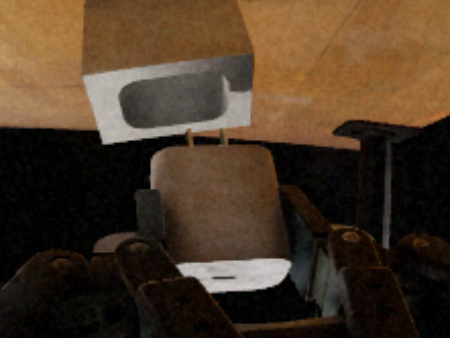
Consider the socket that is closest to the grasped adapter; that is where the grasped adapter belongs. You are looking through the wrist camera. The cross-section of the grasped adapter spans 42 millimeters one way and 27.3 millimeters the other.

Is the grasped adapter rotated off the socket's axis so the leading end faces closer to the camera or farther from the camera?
closer
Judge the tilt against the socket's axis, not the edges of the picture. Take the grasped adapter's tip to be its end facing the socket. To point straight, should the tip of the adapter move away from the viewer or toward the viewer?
away
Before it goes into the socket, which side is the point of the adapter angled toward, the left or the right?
It's angled toward the right.
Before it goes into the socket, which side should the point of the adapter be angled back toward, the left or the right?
It should be angled back toward the left.
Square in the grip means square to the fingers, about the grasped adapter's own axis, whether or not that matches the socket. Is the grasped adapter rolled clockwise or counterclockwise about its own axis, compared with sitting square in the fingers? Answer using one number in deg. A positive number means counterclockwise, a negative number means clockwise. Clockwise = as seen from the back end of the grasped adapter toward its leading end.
0
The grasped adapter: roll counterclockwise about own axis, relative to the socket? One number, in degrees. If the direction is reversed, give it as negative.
-8
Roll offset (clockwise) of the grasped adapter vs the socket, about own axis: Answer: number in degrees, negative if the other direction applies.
8
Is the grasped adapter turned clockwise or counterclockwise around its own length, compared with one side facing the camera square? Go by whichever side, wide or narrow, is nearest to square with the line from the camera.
clockwise
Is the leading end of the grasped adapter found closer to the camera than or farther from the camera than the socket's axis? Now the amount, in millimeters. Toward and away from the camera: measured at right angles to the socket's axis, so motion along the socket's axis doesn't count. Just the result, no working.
closer, 0.2 mm
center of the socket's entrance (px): (175, 101)
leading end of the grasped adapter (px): (205, 130)
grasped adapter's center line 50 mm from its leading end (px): (221, 256)
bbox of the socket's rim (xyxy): [118, 71, 229, 129]
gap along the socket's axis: 17.5 mm
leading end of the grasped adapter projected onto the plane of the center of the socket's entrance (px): (199, 97)
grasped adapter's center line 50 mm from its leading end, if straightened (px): (226, 251)
